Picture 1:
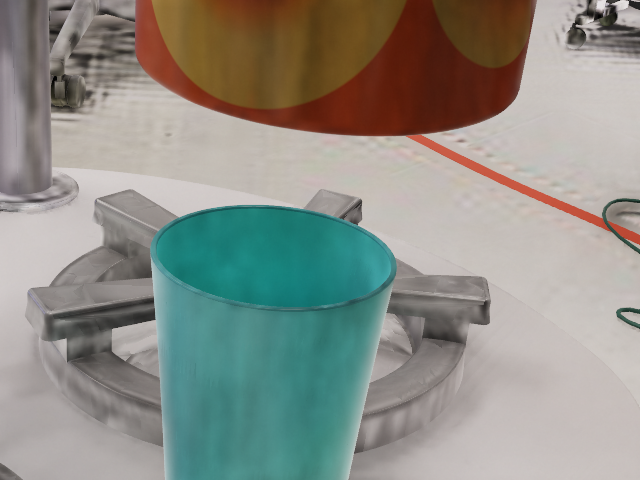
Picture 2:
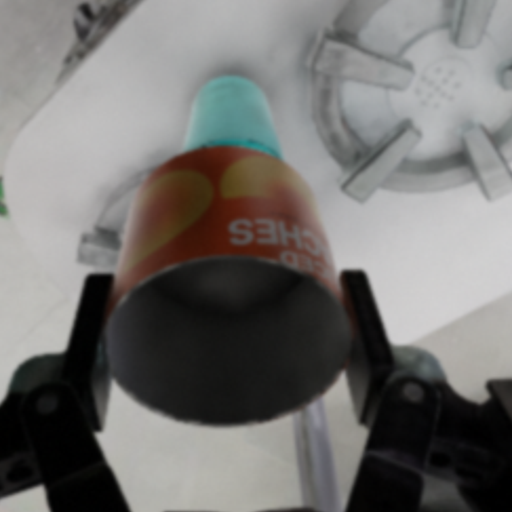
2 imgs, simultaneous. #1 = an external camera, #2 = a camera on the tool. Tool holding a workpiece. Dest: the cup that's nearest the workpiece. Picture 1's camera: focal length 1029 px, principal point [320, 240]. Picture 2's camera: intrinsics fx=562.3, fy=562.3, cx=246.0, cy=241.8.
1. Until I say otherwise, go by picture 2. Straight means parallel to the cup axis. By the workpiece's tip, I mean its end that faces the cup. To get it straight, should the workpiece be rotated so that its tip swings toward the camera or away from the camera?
Toward the camera

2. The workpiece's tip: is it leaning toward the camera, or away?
away

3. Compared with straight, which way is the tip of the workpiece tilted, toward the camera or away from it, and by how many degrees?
Away from the camera, 4°

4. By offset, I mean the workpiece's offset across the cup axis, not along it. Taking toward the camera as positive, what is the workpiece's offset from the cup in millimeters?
12.9 mm

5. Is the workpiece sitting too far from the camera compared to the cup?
No

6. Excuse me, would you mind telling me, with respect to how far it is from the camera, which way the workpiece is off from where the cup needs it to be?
Too near the camera

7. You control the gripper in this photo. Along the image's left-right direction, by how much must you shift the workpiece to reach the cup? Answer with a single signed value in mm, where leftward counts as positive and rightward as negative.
-3.4 mm
